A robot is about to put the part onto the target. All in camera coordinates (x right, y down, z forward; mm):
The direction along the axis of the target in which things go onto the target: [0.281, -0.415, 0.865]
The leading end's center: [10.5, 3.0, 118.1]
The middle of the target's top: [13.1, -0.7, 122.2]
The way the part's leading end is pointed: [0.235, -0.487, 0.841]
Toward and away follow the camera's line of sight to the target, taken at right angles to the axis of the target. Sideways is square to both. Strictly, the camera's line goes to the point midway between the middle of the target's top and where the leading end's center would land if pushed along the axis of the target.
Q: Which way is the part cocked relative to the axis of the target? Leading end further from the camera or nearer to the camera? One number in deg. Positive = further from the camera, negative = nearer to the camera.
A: -3
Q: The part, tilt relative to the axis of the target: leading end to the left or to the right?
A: Left
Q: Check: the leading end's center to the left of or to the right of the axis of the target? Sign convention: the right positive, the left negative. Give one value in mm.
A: -0.4
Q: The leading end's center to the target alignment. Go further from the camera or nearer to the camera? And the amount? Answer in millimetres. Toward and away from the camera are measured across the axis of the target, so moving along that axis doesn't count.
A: Nearer, 1.9 mm
